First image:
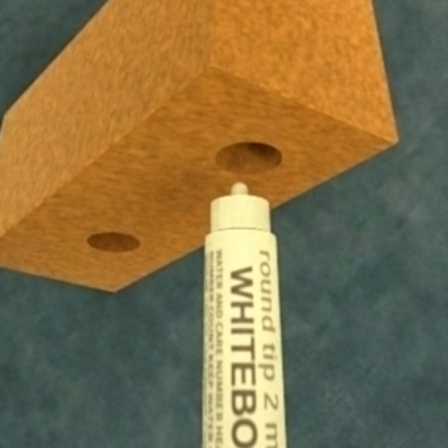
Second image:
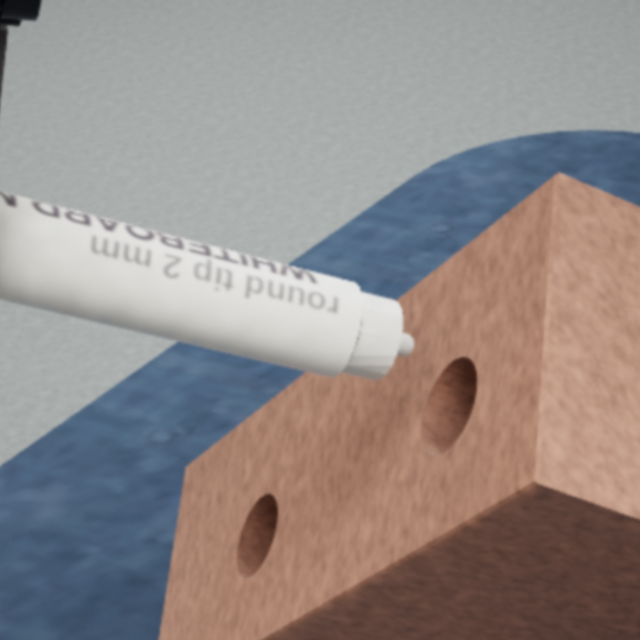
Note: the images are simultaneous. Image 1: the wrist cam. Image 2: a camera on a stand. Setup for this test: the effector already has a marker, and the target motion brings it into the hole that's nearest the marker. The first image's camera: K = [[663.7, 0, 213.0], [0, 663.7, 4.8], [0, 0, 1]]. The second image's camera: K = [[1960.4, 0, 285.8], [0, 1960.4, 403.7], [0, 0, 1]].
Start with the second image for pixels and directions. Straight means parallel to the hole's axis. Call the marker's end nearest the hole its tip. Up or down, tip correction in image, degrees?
Down 6°

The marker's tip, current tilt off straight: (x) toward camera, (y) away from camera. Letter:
x

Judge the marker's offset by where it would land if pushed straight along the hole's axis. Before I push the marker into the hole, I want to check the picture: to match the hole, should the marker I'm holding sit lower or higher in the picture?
lower
